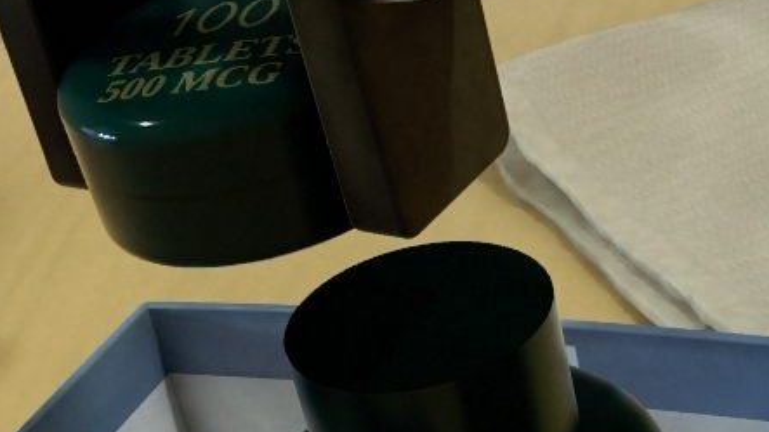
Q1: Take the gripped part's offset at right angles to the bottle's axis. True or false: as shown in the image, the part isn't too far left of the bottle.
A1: False
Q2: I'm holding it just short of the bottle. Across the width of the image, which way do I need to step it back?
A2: To the right.
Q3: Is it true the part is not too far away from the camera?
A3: No
